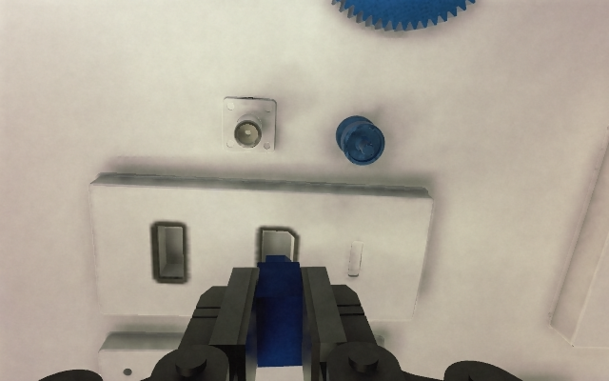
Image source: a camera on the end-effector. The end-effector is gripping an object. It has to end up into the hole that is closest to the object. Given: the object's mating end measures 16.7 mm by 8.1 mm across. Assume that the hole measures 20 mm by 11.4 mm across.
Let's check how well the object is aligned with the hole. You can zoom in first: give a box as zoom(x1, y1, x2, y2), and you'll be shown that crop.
zoom(190, 190, 370, 370)
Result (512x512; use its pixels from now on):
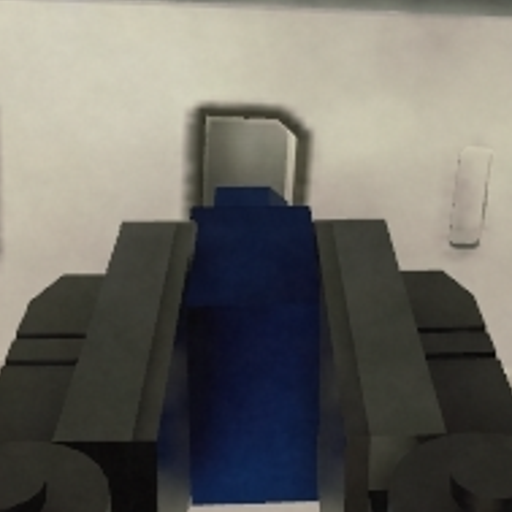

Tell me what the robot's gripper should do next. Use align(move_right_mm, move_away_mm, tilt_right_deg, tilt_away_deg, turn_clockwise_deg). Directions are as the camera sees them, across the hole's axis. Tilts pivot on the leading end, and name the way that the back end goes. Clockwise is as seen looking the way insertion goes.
align(-0.3, 2.5, 1, 0, 4)
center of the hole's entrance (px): (248, 191)
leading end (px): (252, 254)
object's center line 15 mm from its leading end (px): (254, 336)
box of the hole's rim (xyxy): [200, 116, 296, 261]
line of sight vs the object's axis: 30.8°
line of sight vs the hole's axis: 27.9°
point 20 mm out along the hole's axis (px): (251, 278)
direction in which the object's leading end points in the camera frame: [-0.07, -0.32, 0.95]
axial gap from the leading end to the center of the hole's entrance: 19.3 mm
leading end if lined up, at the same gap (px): (251, 275)
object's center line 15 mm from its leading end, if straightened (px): (255, 336)
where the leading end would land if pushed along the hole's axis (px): (249, 173)
